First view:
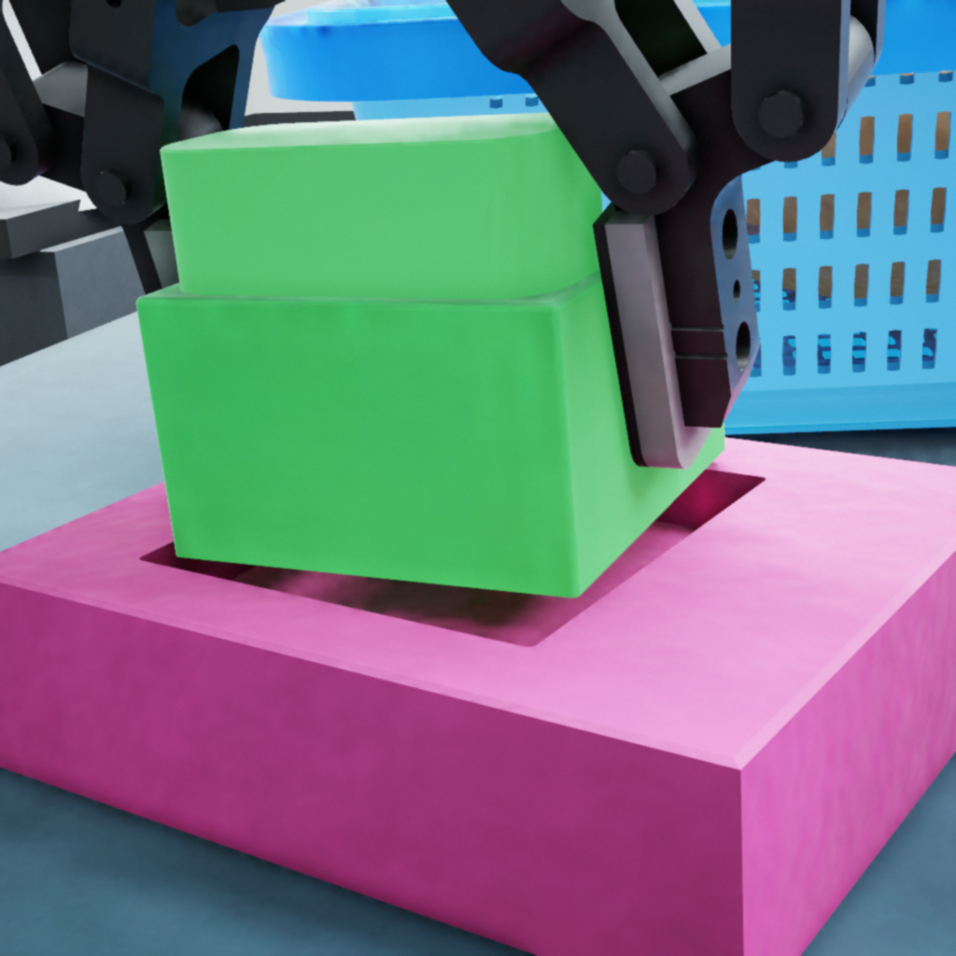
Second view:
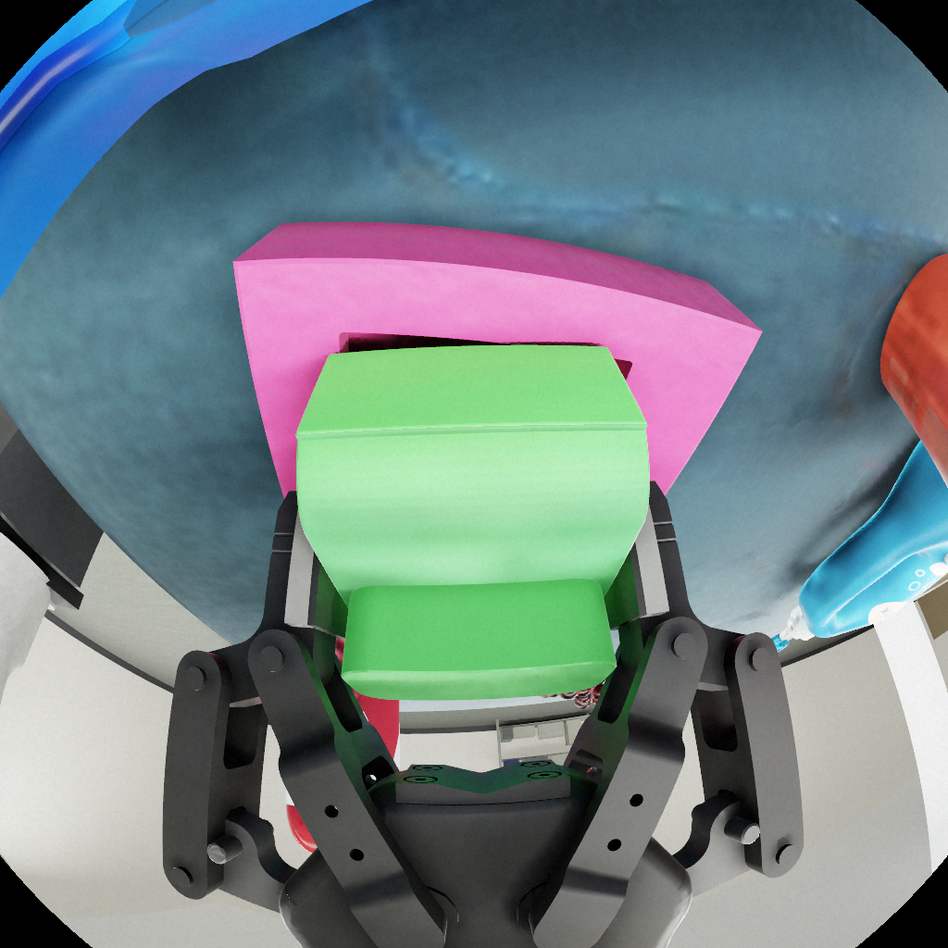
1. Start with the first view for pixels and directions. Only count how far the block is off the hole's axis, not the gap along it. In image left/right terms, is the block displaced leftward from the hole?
No
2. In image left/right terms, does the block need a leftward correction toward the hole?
Yes
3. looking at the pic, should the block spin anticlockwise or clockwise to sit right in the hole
clockwise
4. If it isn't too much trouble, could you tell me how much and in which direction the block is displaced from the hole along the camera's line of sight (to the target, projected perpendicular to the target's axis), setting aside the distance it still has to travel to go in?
2.9 mm away from the camera
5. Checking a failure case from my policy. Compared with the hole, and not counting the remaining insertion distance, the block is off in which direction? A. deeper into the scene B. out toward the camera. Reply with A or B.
A
